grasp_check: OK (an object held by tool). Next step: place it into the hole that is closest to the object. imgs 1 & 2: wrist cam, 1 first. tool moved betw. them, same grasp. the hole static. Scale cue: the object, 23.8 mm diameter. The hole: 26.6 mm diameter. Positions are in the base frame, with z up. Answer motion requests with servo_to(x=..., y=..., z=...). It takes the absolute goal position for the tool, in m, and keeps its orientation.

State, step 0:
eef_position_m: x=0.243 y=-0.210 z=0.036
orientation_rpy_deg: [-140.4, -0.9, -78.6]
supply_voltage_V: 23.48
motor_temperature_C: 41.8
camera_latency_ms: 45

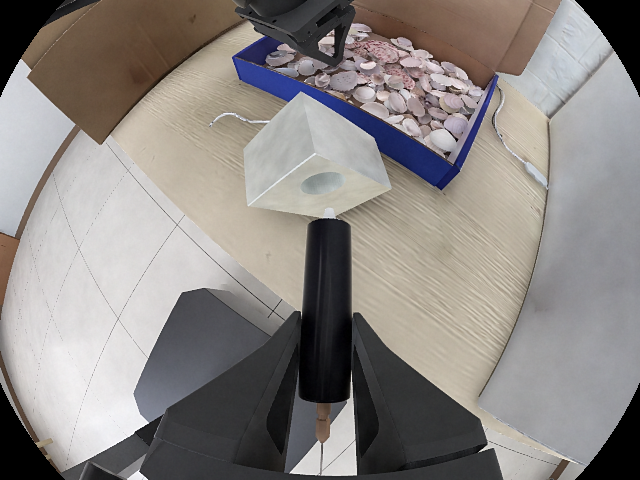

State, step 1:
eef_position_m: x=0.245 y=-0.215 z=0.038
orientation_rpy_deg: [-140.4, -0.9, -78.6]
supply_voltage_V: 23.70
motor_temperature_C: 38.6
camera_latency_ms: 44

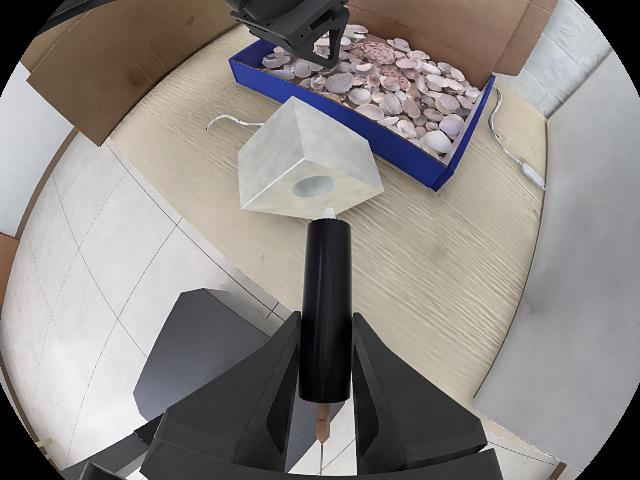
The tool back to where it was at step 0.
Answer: servo_to(x=0.243, y=-0.210, z=0.036)

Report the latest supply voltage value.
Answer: 23.70 V
